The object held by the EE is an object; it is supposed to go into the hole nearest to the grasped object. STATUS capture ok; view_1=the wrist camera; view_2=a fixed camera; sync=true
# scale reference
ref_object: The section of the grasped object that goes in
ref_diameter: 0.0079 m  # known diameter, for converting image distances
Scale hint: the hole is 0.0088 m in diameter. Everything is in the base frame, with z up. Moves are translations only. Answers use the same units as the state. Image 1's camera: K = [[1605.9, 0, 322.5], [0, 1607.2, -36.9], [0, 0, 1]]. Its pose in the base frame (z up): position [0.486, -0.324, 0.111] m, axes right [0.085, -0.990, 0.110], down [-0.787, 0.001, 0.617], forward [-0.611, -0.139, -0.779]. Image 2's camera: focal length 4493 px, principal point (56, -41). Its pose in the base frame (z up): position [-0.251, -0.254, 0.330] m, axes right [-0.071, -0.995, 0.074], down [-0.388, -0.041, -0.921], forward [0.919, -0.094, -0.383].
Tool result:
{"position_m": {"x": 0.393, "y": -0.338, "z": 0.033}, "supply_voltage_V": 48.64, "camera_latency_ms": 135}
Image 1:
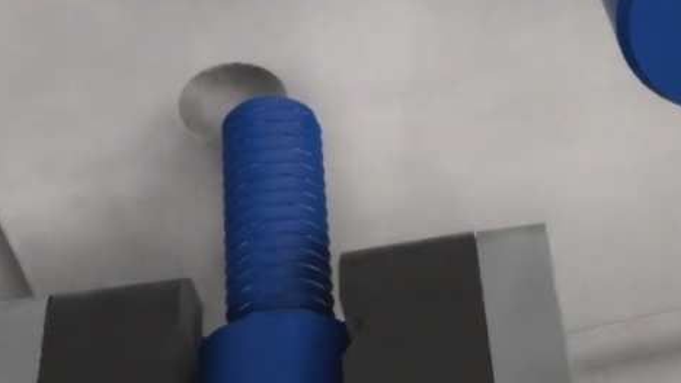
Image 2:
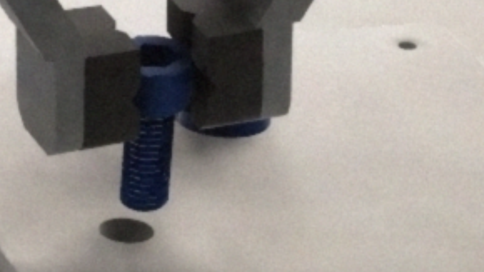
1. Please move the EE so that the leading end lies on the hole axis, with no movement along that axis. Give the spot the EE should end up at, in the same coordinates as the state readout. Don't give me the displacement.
{"x": 0.391, "y": -0.335, "z": 0.033}
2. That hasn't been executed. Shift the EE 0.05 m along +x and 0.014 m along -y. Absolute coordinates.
{"x": 0.443, "y": -0.352, "z": 0.033}
